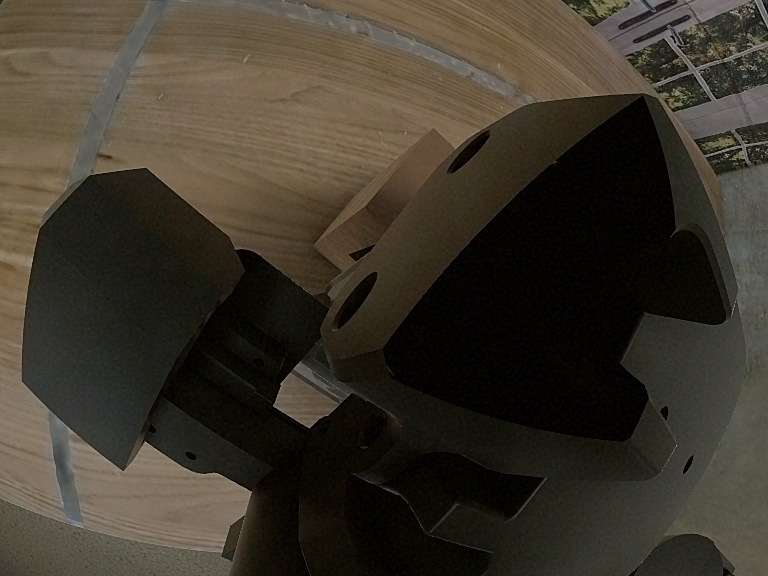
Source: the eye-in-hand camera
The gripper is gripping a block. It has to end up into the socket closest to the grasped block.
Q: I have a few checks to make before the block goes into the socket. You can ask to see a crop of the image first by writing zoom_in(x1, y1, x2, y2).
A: zoom_in(310, 160, 550, 400)
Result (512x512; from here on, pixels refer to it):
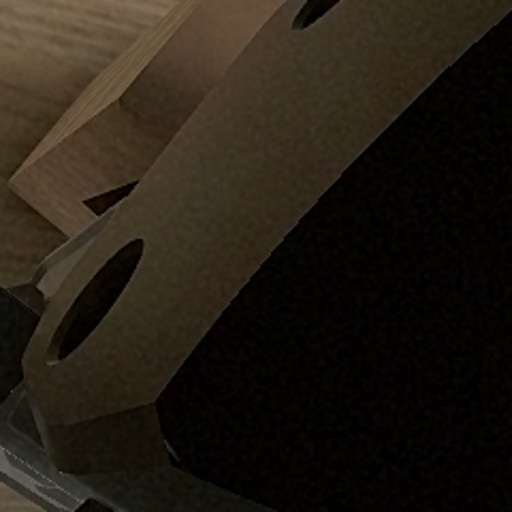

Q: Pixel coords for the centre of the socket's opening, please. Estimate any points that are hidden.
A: [198, 265]

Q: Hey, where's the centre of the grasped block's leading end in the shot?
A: [174, 298]

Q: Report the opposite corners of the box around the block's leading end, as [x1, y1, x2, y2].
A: [45, 188, 328, 374]

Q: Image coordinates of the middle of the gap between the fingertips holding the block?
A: [121, 382]

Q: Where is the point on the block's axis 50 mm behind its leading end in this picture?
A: [66, 481]

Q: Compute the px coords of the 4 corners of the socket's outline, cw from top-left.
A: [80, 201], [151, 175], [340, 343], [230, 327]

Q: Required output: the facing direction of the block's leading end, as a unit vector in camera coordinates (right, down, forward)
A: [0.47, -0.77, 0.44]

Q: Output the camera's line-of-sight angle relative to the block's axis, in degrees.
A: 65°

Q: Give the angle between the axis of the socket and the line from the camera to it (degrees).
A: 75°

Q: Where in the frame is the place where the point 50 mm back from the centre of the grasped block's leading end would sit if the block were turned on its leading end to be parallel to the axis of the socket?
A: [47, 471]

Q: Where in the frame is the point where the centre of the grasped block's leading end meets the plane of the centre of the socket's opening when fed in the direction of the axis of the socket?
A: [198, 264]

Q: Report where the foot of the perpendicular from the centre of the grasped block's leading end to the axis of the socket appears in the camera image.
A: [174, 298]

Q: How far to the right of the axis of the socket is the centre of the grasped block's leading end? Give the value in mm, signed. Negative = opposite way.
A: -0.2

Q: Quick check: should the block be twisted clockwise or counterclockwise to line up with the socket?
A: clockwise

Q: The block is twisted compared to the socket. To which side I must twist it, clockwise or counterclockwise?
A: Clockwise

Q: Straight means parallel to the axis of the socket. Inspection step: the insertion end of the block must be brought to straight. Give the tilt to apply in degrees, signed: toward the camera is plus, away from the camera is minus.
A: 13°

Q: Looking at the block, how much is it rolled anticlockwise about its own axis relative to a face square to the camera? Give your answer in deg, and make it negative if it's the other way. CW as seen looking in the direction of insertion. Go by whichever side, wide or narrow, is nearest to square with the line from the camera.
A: -18

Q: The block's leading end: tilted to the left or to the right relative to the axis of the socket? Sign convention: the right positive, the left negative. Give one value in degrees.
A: -5

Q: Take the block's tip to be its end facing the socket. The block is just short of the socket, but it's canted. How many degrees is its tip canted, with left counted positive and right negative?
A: +5°

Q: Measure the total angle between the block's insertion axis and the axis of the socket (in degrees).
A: 14°
